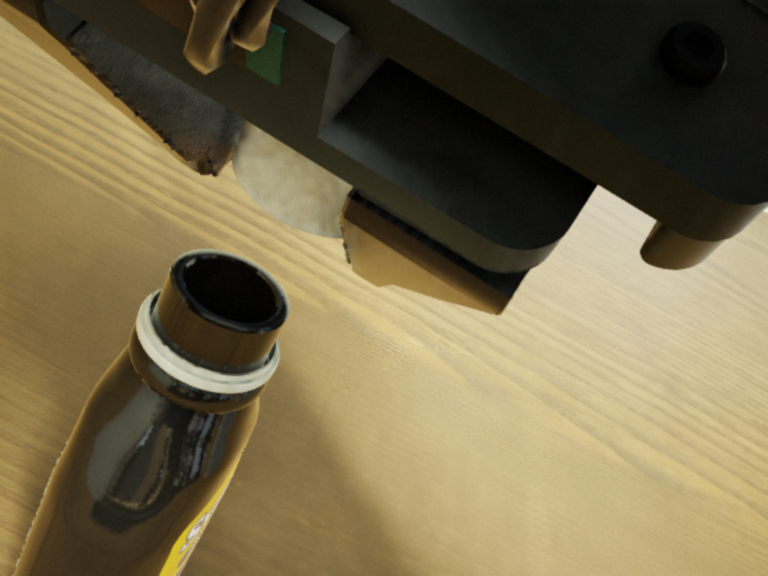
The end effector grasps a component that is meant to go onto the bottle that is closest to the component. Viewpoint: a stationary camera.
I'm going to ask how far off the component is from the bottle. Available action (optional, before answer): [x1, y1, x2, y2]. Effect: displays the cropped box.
[90, 40, 450, 400]
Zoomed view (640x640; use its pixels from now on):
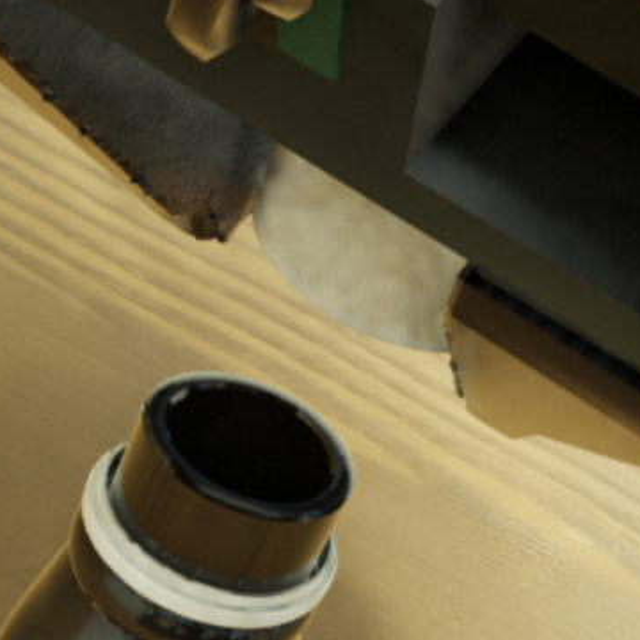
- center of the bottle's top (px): [252, 440]
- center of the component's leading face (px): [395, 250]
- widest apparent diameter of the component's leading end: 299 px
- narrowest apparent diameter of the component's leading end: 171 px
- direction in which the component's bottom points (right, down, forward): [-0.38, 0.68, 0.62]
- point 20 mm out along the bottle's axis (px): [318, 296]
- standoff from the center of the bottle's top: 29.6 mm
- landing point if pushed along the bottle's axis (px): [291, 468]

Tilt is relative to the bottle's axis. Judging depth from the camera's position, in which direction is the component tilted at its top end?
Toward the camera's position

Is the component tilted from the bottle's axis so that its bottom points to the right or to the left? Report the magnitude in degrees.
right, 1°

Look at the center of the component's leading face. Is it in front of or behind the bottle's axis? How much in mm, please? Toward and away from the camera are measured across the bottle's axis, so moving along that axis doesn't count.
in front, 1.6 mm

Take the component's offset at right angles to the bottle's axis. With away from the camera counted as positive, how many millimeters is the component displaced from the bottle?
-1.6 mm

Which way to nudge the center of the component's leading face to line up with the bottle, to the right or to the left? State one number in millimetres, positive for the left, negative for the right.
5.0

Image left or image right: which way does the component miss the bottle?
Image right
